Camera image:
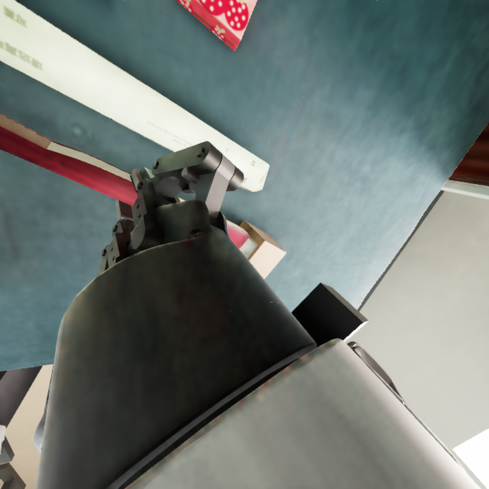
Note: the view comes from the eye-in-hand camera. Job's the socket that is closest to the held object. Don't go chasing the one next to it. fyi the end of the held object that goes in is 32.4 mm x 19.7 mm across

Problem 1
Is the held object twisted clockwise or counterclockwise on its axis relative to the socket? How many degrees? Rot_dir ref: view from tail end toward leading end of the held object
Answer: 1.3° clockwise
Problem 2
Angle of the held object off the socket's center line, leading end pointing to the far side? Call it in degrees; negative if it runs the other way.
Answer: 3.9
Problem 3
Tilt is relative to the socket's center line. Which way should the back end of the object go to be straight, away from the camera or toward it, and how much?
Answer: Away from the camera, 3.9 degrees.
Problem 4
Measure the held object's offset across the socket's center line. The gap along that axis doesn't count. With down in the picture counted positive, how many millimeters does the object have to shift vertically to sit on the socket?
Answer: 11 mm
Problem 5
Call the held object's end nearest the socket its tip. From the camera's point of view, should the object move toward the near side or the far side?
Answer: Toward the near side.
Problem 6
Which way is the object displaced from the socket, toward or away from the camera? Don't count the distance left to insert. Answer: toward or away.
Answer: away
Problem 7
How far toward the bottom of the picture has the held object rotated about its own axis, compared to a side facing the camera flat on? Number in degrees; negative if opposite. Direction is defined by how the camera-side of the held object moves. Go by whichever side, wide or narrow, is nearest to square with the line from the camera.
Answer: 18.7
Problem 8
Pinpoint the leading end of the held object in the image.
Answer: (240, 240)
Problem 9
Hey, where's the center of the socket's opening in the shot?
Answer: (244, 251)
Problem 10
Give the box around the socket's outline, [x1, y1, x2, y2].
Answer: [234, 237, 255, 264]
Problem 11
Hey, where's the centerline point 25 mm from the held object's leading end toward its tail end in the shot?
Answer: (228, 235)
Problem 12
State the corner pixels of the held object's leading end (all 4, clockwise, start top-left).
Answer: (243, 228), (250, 235), (236, 253), (230, 245)
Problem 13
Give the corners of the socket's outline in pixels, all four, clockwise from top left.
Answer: (248, 237), (255, 246), (241, 264), (234, 255)
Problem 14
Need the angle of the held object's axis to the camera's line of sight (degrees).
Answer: 43.1
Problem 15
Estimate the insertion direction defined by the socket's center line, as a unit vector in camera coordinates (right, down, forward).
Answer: [0.64, 0.30, 0.70]
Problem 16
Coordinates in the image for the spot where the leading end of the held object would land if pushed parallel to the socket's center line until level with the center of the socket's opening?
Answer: (244, 242)
